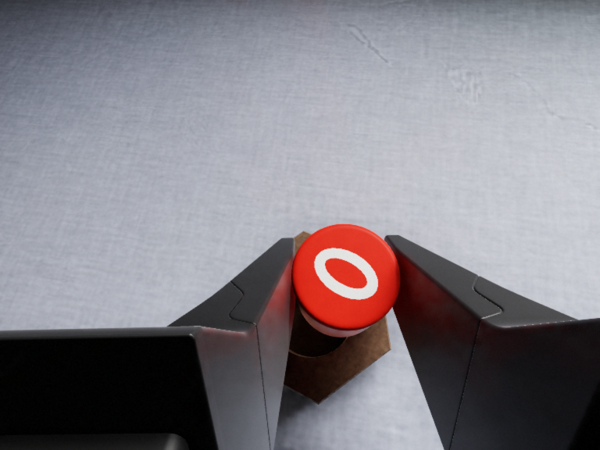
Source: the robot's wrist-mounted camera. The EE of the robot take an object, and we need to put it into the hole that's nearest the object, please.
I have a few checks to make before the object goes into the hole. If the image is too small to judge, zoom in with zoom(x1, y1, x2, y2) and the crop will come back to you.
zoom(180, 140, 450, 410)
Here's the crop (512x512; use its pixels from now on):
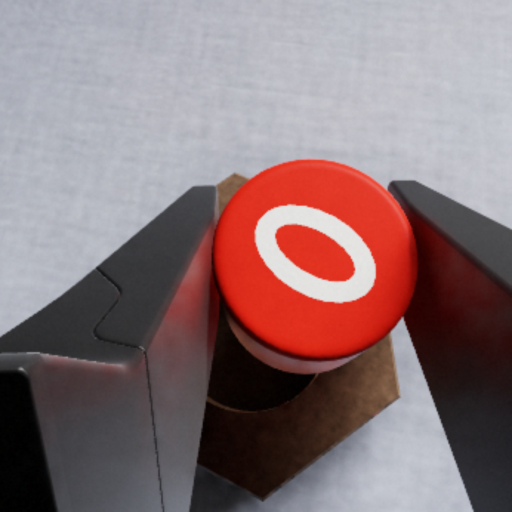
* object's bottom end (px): (301, 290)
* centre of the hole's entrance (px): (247, 322)
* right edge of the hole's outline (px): (332, 322)
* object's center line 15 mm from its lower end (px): (307, 273)
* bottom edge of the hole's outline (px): (248, 412)
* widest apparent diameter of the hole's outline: 172 px
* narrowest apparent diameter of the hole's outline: 167 px
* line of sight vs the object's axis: 11 deg
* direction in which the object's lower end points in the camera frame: [0.04, 0.36, 0.93]
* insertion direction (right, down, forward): [0.07, 0.34, 0.94]
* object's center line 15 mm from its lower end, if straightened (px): (304, 275)
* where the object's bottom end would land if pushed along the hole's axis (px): (301, 291)

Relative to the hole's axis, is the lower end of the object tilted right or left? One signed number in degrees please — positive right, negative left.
-2

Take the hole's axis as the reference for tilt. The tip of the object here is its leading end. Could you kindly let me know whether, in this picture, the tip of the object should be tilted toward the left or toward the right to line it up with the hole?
The tip should be tilted toward the right.

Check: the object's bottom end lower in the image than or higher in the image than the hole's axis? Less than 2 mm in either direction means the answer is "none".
higher

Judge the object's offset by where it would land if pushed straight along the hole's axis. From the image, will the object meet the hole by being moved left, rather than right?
Yes
